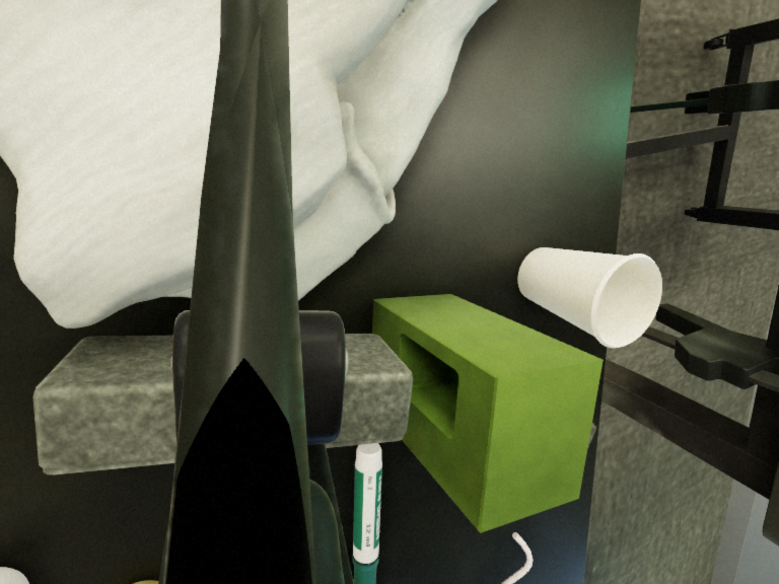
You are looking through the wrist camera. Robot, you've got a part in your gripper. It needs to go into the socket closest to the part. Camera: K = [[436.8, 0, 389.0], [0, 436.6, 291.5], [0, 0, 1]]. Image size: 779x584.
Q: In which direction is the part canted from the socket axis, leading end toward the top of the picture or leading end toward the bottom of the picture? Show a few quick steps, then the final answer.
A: Leading end at (392, 381)
50 mm back along its center line: (282, 386)
If it were straight, that would be at (284, 398)
The difference has a component of 11.7 px toward the top of the picture
At about 2.41 px/mm, that's 11.7 / 2.41 = 4.9 mm
Its back end leans asin(4.9 / 50) = 6° that way, so its leading end points toward the bottom of the picture
Answer: down

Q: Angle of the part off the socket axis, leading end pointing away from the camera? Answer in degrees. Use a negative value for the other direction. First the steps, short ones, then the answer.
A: If it were straight, the part would be seen about 66° from end-on
It's seen about 70° from end-on
Its back end leans 70 - 66 = 4° further from the camera, so its leading end points nearer to the camera
Answer: -4

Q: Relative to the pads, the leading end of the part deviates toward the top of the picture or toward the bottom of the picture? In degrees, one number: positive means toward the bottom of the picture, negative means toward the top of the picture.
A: 0

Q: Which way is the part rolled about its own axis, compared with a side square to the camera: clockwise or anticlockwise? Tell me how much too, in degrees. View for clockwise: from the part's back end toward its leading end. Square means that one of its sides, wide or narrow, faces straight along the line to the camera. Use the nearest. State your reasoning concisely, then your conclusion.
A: Across its leading end, its midline runs from (388, 410) to (395, 351)
Square to the camera, that would run from (393, 414) to (390, 349)
So it's rolled about 26° clockwise
Answer: 26° clockwise

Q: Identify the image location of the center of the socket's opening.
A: (424, 381)

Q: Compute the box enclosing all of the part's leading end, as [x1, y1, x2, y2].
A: [373, 333, 416, 439]

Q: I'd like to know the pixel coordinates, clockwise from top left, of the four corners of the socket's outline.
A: (400, 331), (459, 372), (452, 442), (397, 388)

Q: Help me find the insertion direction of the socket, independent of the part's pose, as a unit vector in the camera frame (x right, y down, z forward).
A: [0.91, -0.05, 0.42]

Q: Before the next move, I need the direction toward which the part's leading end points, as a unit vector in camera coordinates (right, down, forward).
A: [0.94, 0.02, 0.34]

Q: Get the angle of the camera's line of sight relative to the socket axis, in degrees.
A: 62

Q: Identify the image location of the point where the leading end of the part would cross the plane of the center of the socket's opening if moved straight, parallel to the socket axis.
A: (421, 376)
